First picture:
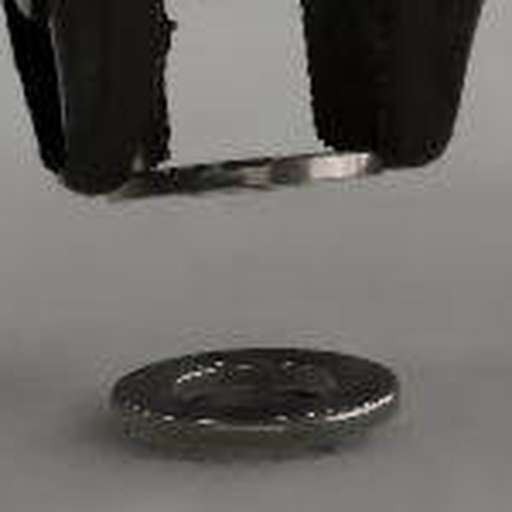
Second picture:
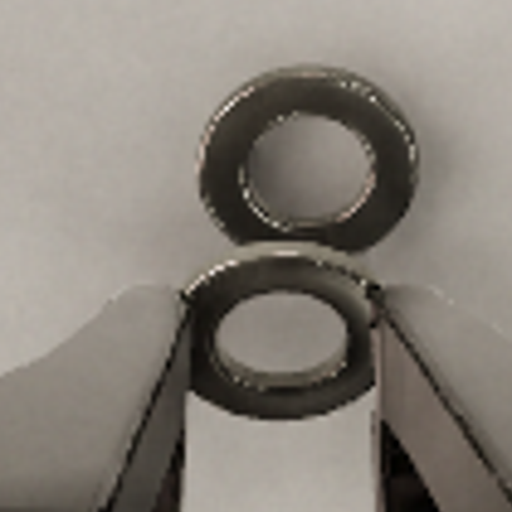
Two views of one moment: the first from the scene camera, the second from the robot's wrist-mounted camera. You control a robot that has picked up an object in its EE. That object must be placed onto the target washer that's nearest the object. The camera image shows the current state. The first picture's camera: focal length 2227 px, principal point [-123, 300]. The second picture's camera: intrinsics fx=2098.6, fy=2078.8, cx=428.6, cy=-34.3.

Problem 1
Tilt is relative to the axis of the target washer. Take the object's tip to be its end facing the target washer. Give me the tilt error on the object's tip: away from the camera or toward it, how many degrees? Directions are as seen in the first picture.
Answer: Toward the camera, 11°

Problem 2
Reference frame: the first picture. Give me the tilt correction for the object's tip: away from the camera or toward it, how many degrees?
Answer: Away from the camera, 11°

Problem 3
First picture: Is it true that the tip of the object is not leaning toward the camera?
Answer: No

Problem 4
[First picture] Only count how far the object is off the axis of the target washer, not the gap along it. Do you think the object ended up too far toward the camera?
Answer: No

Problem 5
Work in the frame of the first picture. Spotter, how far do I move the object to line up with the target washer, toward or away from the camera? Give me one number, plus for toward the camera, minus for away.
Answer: +9 mm

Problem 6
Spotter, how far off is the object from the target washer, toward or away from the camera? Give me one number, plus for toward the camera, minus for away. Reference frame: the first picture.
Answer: -9 mm

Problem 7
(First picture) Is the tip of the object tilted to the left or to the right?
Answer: The tip is tilted to the right.

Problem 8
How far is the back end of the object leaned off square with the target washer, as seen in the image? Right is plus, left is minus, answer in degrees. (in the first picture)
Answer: -3°
